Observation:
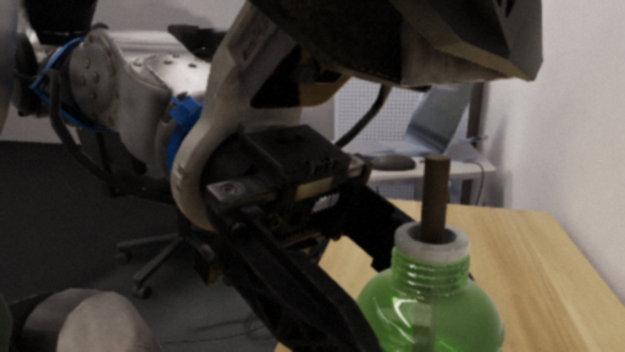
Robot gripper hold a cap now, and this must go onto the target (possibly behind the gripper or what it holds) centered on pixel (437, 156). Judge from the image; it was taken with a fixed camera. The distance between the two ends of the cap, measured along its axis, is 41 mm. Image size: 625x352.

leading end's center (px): x=456, y=82
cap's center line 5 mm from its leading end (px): x=456, y=62
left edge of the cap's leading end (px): x=401, y=87
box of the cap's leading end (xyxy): [400, 78, 518, 86]
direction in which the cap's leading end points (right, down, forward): [0.07, 0.98, 0.18]
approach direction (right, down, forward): [0.01, 0.96, 0.29]
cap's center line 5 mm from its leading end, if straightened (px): x=458, y=62
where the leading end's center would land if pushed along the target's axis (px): x=449, y=160

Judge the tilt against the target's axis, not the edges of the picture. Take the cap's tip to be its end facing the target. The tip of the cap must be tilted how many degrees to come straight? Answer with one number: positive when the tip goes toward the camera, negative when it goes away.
-5°

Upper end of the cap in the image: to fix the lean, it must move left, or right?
right

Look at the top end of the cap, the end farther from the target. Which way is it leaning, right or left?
Left

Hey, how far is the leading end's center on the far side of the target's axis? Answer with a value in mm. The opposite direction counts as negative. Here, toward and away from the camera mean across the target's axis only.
-3.0
